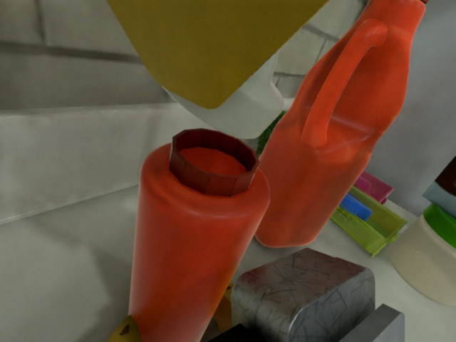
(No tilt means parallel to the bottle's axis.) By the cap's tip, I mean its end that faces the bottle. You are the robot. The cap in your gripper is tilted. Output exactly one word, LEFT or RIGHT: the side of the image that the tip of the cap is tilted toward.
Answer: LEFT

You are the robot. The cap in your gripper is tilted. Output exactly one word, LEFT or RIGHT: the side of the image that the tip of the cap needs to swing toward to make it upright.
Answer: RIGHT

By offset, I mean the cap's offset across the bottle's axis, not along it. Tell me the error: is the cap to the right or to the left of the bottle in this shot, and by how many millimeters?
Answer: To the left, 7.2 millimeters

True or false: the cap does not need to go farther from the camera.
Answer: False

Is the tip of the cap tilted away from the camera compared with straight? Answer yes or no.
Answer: yes

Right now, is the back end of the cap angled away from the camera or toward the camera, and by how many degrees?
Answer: Toward the camera, 3 degrees

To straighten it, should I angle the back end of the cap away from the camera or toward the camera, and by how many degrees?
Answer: Away from the camera, 3 degrees
